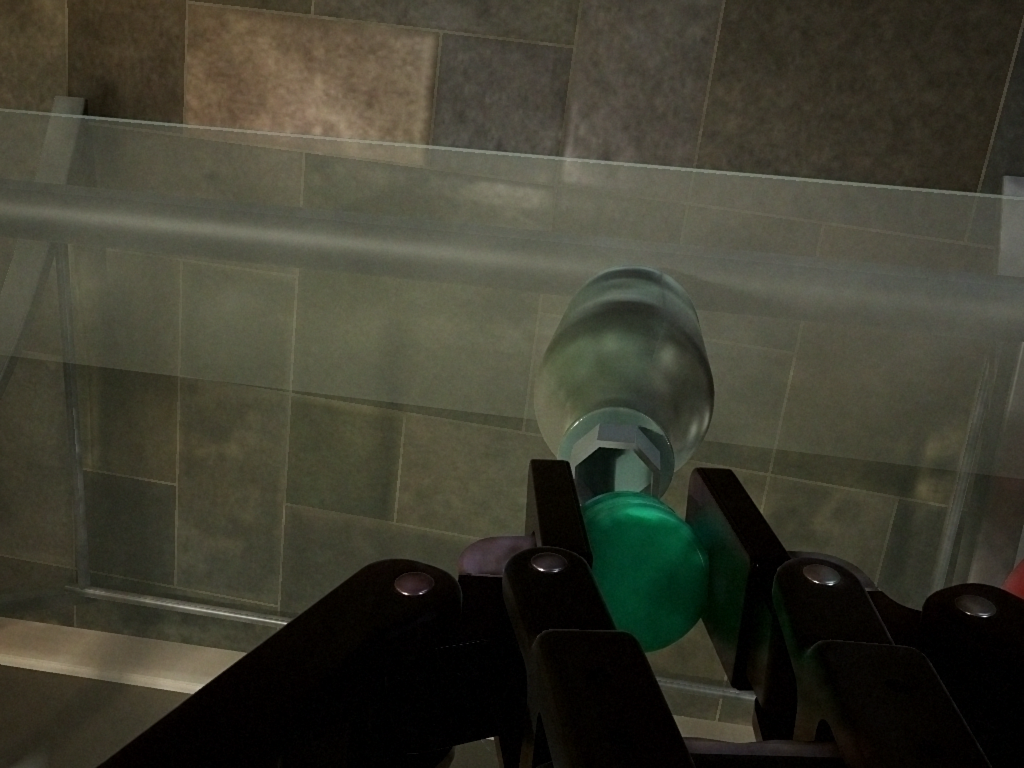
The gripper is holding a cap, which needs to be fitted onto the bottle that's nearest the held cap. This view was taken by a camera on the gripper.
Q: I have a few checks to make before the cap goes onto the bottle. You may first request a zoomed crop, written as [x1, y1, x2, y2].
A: [470, 340, 800, 670]
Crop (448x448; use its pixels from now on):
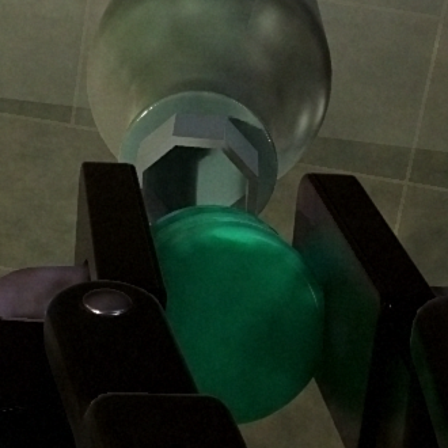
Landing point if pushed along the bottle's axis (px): (211, 229)
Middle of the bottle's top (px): (193, 197)
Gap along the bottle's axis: 23 mm
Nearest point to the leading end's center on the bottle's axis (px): (186, 260)
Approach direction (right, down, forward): [0.15, -0.26, 0.96]
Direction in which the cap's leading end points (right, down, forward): [-0.07, -0.08, 0.99]
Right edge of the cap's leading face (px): (298, 302)
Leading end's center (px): (206, 296)

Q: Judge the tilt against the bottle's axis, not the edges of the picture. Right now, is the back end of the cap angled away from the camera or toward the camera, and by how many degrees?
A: Toward the camera, 11 degrees

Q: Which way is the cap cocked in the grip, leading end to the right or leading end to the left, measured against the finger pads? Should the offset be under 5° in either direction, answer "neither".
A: neither

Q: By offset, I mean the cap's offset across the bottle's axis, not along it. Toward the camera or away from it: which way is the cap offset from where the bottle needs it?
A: Away

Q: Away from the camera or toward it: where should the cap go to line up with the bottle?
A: Toward it
